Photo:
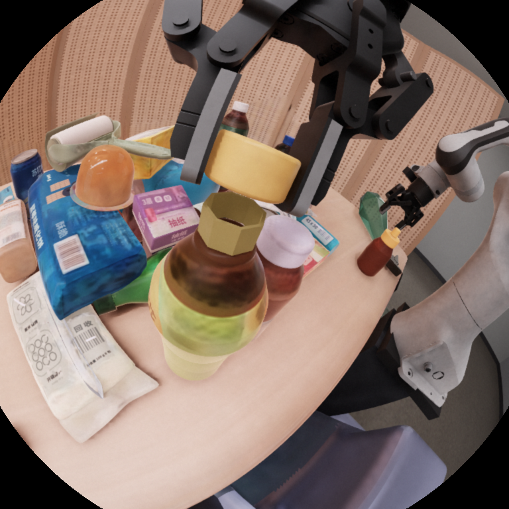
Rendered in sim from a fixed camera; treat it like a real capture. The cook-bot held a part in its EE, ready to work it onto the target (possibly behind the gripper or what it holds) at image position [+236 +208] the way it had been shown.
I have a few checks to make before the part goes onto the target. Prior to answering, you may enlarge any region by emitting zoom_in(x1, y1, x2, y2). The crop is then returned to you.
zoom_in(160, 100, 310, 250)
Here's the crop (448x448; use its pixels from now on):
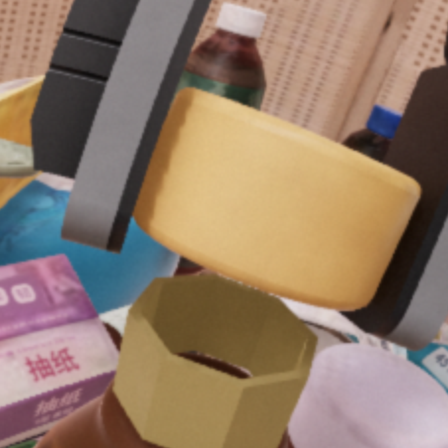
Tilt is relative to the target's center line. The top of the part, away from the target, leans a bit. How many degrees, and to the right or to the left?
4° to the right
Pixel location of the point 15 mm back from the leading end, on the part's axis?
(299, 140)
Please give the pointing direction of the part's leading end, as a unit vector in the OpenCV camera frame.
[-0.39, 0.79, 0.48]
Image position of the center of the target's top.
(227, 323)
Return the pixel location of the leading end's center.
(250, 254)
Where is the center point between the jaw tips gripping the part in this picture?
(260, 229)
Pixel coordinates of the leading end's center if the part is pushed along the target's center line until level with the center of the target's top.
(227, 321)
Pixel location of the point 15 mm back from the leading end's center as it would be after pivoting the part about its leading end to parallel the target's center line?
(290, 140)
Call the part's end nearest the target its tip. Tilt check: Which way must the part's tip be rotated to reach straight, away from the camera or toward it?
The tip must be rotated 12° away from the camera.
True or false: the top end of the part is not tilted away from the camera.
False
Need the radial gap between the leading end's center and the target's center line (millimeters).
0.4 mm
